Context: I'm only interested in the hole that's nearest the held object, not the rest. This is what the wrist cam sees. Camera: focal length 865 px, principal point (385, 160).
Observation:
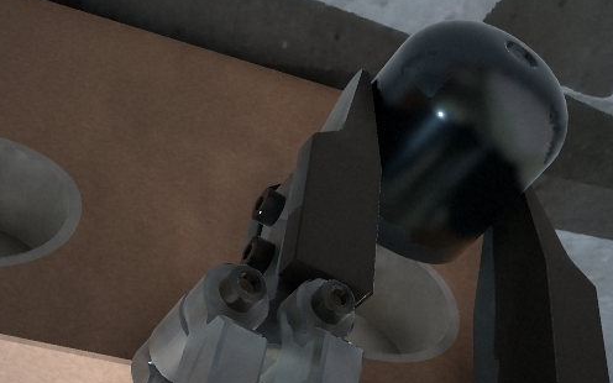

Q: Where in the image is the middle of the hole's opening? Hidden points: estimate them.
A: (364, 289)
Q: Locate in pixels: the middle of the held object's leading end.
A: (391, 199)
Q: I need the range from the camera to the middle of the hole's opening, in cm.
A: 17.8 cm
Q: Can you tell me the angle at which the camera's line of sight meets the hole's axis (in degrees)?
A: 49
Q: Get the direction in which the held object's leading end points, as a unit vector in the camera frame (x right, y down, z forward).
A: [-0.56, 0.66, 0.51]
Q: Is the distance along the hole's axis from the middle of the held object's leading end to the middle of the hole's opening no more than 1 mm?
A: no
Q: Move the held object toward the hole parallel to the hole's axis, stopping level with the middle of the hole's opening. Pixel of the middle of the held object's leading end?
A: (365, 250)
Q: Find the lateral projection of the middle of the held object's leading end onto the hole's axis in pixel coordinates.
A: (392, 237)
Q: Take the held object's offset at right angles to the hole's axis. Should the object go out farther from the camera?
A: No
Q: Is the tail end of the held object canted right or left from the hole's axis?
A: right
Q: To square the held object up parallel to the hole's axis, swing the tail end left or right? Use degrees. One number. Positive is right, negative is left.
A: -12
